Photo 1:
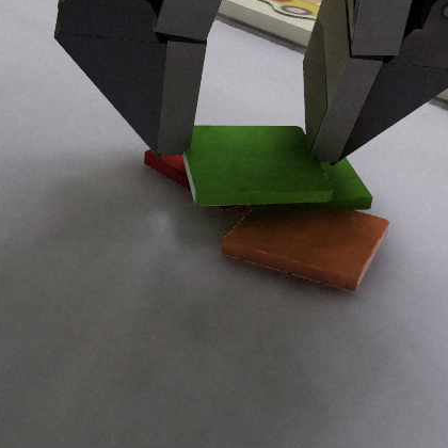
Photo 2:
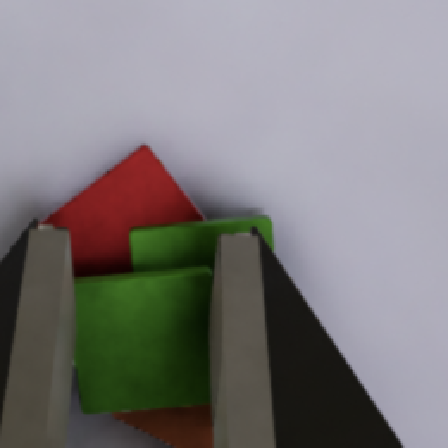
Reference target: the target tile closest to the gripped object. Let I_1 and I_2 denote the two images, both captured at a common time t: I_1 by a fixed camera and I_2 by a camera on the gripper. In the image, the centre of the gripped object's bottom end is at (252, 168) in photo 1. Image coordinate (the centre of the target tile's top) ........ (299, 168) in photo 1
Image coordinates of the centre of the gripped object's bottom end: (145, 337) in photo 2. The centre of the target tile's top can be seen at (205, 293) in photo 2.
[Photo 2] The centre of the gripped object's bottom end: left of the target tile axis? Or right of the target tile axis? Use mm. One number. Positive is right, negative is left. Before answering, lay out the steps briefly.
Leading end at (145, 337), target tile at (205, 293)
Gap along the axis ≈ 2.6 mm
Pushed straight on, it lands at (145, 331)
Its miss has a component of 64.3 px left
Scale that way ≈ 5.52 px/mm
Offset = 64.3 / 5.52 = 11.6 mm
So: -11.6
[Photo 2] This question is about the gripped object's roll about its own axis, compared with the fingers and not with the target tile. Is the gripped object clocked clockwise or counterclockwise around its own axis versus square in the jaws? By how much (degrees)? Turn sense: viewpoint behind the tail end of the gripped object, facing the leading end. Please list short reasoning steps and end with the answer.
Across its leading end, its midline runs from (74, 343) to (217, 331)
Square in the fingers, that would run from (73, 335) to (217, 339)
So it's rolled about 7° counterclockwise
So: counterclockwise, 7 deg
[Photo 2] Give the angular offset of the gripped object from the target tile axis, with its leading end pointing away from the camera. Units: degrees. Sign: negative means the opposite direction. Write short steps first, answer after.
If it were straight, the gripped object would be seen about 23° from end-on
It's seen about 29° from end-on
Its tail end leans 29 - 23 = 6° farther from the camera, so its leading end points closer to the camera
So: -6
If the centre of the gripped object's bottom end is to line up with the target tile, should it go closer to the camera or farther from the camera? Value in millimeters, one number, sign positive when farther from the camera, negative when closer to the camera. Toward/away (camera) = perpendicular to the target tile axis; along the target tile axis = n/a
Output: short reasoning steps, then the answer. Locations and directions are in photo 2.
Photo 2: leading end at (145, 337), target tile at (205, 293)
Photo 1: leading end at (252, 168), target tile at (299, 168)
Let g be the gap along the axis, d the offset away from photo 2's camera, and s the offset to the right in photo 2
s ≈ -11.6 mm
In photo 2 it looks 5.5 mm out along the axis: 0.35 g + 0.93 d + 0.1 s = 5.5
In photo 1 it looks -1.5 mm out along the axis: 0.91 g - 0.39 d + 0.13 s = -1.5
Solving: g = 2.7 mm, d = 6.2 mm
So: -6.2
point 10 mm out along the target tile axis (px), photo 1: (306, 125)
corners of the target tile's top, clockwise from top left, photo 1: (227, 141), (340, 146), (375, 197), (249, 196)
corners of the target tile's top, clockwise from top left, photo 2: (127, 230), (272, 218), (281, 354), (140, 366)
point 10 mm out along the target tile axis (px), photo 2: (210, 313)
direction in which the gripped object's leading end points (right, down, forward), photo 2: [0.01, -0.27, 0.96]
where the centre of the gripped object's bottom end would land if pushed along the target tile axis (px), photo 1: (250, 180)
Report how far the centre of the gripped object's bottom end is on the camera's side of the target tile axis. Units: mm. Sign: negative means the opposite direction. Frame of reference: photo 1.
9.3
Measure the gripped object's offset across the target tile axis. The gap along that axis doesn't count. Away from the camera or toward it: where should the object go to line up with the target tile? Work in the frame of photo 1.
Away from it
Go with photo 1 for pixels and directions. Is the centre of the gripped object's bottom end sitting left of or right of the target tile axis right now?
left
